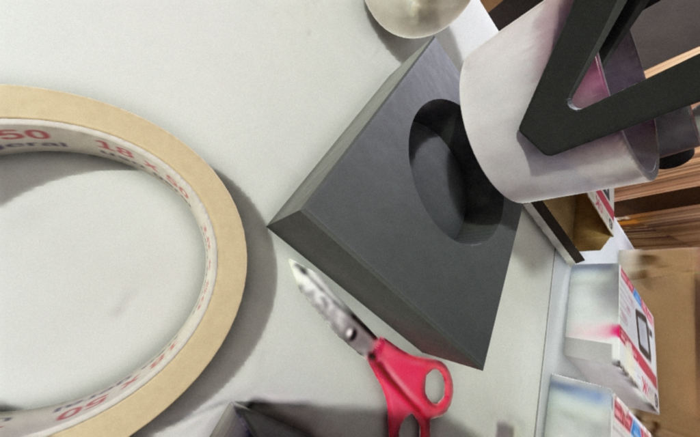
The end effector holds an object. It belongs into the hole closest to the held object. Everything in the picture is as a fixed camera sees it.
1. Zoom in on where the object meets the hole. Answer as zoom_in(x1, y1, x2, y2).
zoom_in(310, 0, 660, 350)
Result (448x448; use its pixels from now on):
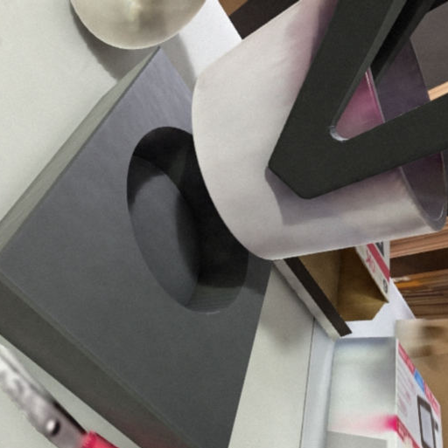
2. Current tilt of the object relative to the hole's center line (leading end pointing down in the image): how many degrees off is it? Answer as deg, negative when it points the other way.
-1.6
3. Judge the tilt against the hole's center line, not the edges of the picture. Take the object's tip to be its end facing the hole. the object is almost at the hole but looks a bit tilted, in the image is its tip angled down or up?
its tip is angled up.
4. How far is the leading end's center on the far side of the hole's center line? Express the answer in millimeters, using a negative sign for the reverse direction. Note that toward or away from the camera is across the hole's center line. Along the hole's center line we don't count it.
14.2
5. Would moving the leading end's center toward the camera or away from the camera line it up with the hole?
toward
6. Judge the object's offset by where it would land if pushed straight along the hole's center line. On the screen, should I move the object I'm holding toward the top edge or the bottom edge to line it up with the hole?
bottom
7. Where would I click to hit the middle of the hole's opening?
(196, 218)
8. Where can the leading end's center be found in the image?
(253, 160)
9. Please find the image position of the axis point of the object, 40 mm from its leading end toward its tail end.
(392, 103)
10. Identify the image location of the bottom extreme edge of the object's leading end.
(284, 255)
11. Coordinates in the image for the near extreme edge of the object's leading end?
(201, 177)
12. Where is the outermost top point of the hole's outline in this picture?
(162, 126)
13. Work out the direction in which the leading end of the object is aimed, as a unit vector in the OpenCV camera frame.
[-0.55, 0.14, 0.82]
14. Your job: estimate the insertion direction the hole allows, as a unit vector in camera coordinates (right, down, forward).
[-0.55, 0.17, 0.82]
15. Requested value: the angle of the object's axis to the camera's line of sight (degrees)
67.9°
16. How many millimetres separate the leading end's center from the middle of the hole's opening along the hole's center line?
22.3 mm
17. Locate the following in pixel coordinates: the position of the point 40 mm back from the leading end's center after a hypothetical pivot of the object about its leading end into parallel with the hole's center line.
(391, 99)
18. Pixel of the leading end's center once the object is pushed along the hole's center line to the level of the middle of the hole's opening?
(202, 182)
